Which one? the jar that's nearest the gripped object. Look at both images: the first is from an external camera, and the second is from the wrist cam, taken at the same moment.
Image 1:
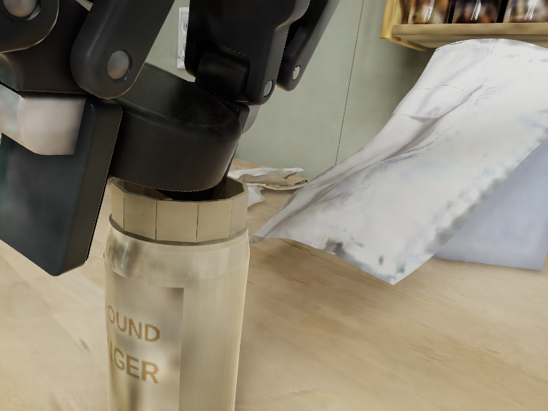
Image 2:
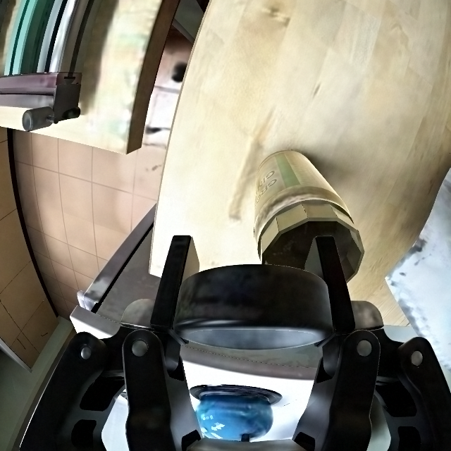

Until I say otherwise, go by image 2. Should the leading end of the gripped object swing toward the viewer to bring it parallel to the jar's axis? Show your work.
If it were straight, the gripped object would be seen about 49° from end-on
It's seen about 69° from end-on
Its tail end leans 69 - 49 = 20° away from the viewer, so its leading end points toward the viewer
Final answer: no

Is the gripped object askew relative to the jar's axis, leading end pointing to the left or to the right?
right
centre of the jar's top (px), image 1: (183, 183)
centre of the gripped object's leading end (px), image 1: (135, 141)
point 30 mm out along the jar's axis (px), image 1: (187, 87)
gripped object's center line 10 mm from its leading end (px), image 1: (147, 105)
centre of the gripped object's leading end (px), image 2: (253, 296)
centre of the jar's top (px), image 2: (314, 265)
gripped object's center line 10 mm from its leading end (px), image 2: (253, 325)
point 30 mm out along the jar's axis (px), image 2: (331, 329)
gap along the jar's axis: 15.6 mm
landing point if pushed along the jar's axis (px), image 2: (254, 266)
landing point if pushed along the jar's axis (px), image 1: (134, 198)
